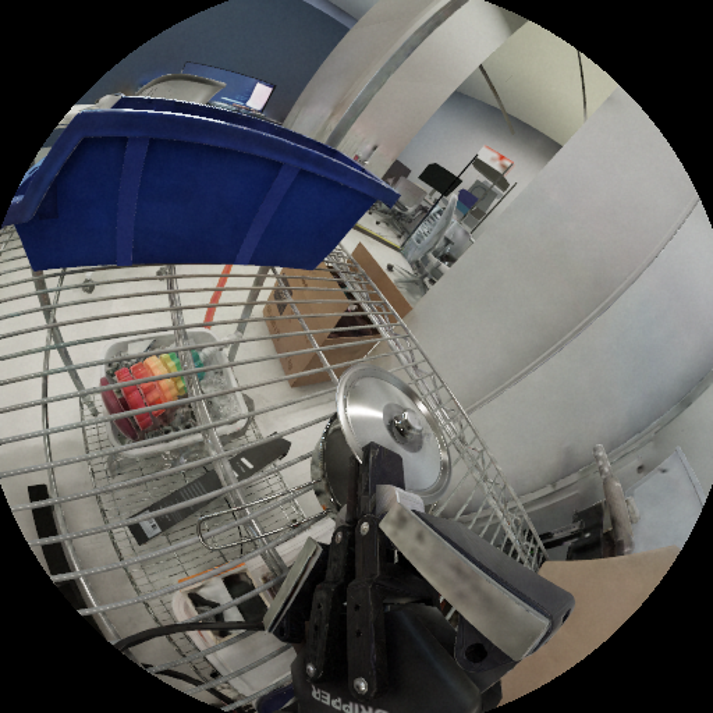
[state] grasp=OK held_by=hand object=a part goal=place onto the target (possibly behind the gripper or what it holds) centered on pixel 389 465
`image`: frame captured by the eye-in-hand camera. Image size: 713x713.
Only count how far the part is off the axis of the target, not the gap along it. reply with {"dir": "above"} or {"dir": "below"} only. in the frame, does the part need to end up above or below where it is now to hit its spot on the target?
{"dir": "below"}

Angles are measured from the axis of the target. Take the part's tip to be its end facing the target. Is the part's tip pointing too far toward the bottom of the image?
Yes

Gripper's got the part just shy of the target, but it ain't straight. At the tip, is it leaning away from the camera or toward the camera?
Toward

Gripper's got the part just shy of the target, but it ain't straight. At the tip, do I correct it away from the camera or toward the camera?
Away

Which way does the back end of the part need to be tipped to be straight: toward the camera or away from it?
The back end needs to be tipped toward the camera.
